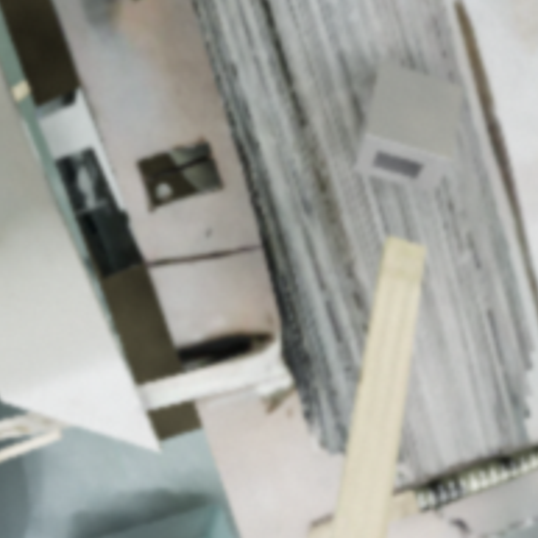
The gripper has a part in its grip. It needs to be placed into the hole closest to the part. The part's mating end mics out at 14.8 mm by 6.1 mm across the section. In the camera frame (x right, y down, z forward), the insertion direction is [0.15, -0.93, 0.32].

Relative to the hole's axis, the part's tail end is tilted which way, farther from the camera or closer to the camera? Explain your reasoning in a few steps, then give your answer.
If it were straight, the part would be seen about 61° from end-on
It's seen about 49° from end-on
Its tail end leans 61 - 49 = 12° closer to the camera, so its leading end points farther from the camera
Answer: Closer
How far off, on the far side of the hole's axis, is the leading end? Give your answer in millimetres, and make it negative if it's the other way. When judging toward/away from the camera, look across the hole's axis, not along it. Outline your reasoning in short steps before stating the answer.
Leading end at (404, 246), hole at (397, 165)
Gap along the axis ≈ 35.5 mm
Pushed straight in, it lands at (417, 163)
Its miss has a component of 5.1 px closer to the camera
Scale that way ≈ 1.61 px/mm
Offset = 5.1 / 1.61 = 3.2 mm
Answer: -3.2
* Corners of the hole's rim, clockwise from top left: (377, 150), (424, 164), (417, 179), (371, 165)
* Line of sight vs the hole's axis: 54°
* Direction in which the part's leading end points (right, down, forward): [0.13, -0.85, 0.51]
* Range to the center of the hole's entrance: 26.2 cm
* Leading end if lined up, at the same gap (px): (383, 246)
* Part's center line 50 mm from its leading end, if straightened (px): (382, 376)
